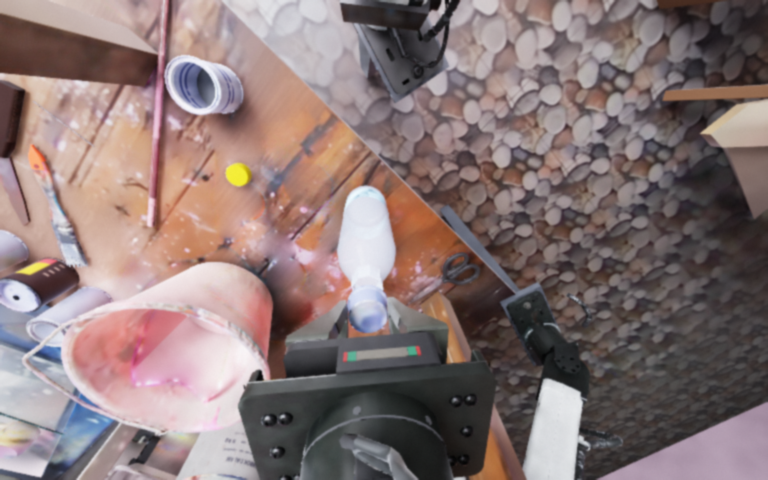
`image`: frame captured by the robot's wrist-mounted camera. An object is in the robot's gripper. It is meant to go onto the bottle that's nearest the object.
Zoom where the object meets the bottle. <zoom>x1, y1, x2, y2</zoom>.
<zoom>330, 250, 430, 350</zoom>
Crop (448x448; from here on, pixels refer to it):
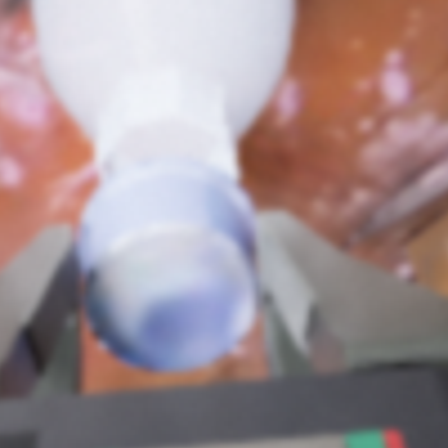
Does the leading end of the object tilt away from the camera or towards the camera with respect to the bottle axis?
away
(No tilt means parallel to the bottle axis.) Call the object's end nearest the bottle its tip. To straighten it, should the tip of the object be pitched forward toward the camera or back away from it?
The tip should be pitched forward toward the camera.
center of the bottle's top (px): (167,170)
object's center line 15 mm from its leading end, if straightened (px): (170,292)
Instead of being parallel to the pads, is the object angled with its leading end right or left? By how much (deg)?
0.1° right
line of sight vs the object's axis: 32.9°
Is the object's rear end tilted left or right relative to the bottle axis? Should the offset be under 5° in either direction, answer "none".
none
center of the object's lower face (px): (169,236)
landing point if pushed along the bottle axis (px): (168,194)
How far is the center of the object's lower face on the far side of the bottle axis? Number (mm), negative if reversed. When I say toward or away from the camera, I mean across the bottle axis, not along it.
5.7
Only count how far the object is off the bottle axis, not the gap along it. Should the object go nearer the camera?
Yes
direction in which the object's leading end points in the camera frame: [-0.08, -0.34, 0.94]
